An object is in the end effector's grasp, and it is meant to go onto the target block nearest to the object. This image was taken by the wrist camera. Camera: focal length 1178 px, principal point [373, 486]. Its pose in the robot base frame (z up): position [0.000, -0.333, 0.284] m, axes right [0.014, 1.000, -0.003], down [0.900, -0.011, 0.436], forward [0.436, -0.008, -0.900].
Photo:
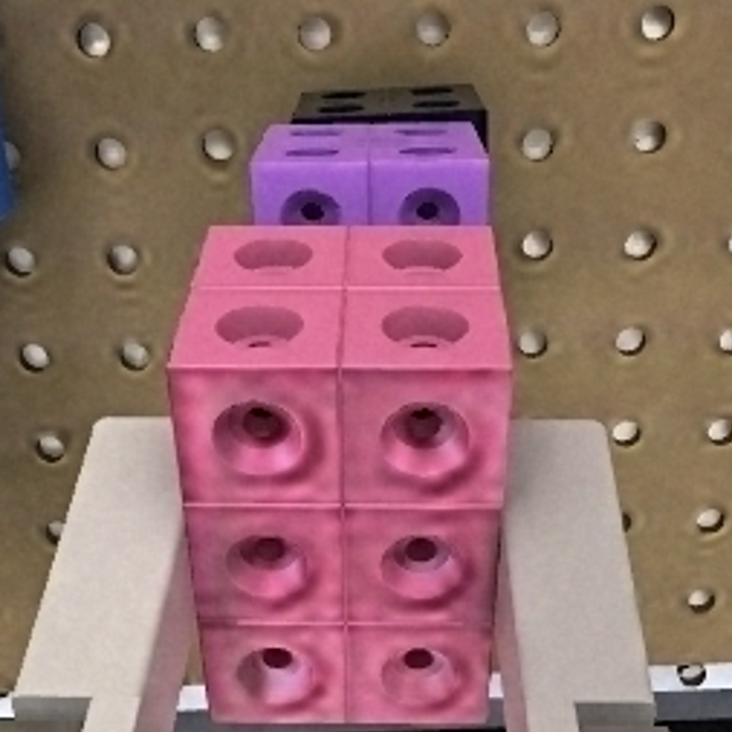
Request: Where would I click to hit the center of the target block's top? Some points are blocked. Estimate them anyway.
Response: [371, 328]

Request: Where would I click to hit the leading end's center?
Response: [353, 403]

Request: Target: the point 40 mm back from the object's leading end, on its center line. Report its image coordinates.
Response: [343, 566]

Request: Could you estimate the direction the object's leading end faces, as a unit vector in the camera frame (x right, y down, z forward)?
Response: [0.02, -0.59, 0.81]

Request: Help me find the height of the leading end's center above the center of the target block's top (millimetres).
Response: 31 mm

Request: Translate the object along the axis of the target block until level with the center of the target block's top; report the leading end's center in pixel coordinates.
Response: [356, 340]

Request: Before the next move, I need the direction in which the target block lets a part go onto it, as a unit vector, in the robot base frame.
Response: [0.00, 0.00, -1.00]

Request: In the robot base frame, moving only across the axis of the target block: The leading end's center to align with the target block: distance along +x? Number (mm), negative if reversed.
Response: -2

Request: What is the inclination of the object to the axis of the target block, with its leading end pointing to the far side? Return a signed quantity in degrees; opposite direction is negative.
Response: -10

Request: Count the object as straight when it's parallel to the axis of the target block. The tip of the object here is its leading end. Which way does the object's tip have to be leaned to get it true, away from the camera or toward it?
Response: Away

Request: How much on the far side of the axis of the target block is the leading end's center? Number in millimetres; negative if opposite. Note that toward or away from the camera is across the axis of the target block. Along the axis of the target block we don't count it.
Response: 2

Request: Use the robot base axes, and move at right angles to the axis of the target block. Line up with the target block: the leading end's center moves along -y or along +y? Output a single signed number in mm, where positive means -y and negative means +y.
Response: -3

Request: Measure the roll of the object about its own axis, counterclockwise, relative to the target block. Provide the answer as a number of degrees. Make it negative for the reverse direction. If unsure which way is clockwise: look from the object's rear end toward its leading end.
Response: -1

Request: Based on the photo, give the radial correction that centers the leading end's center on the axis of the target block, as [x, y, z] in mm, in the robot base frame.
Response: [-2.3, 2.8, 0.0]

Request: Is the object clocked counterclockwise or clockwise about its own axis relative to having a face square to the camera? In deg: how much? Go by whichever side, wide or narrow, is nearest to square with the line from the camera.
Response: counterclockwise, 4°

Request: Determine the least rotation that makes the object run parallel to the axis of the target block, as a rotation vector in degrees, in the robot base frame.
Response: [-1, -10, 0]
